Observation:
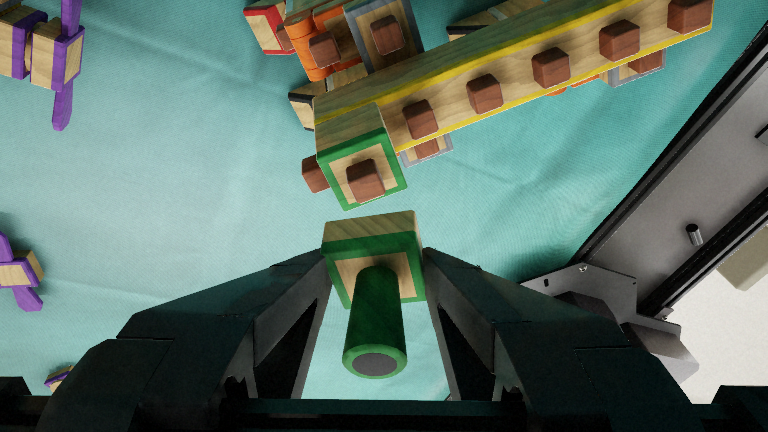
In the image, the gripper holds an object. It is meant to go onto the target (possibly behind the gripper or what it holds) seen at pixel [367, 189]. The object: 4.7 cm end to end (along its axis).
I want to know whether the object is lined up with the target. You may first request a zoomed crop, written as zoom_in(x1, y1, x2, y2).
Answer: zoom_in(220, 100, 490, 370)
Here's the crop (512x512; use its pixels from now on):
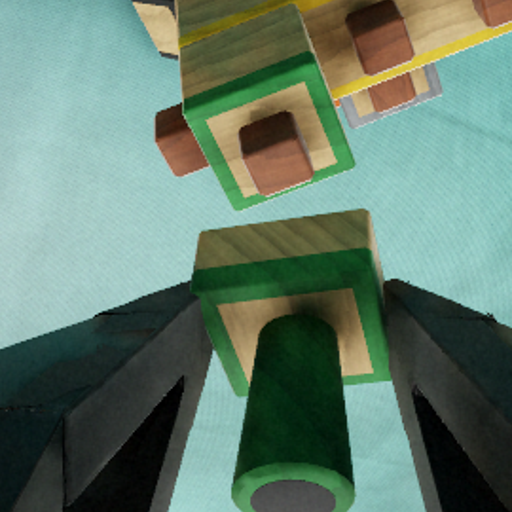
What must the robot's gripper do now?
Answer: Tilt the object's tail end 10 degrees right and 4 degrees closer to the camera, pivoting on its leading end. Twist it 8 degrees counterclockwise, as seen from its tail end. Shift the object 2.6 mm closer to the camera. Then push it straight on.
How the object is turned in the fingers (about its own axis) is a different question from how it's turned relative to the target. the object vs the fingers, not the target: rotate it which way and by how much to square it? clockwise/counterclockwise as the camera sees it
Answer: clockwise, 12°
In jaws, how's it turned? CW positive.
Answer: -12°
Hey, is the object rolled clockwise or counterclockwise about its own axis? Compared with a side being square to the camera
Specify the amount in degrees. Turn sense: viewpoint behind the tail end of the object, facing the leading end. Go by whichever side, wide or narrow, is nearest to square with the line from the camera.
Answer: counterclockwise, 13 degrees
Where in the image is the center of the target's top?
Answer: [279, 169]
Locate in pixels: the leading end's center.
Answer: [299, 275]
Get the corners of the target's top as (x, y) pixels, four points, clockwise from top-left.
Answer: [241, 157], [296, 136], [316, 180], [262, 201]
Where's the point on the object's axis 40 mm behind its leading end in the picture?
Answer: [294, 460]
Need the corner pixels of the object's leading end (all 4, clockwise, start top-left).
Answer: [197, 227], [369, 203], [393, 318], [240, 337]
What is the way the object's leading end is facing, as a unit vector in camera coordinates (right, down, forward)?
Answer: [0.01, -0.68, 0.73]
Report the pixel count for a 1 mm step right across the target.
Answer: 4.6
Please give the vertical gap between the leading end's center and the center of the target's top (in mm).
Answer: 32.2 mm
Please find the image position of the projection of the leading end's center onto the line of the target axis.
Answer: [300, 264]
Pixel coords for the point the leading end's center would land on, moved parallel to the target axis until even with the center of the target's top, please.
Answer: [279, 179]
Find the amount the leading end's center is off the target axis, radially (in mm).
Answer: 2.7 mm
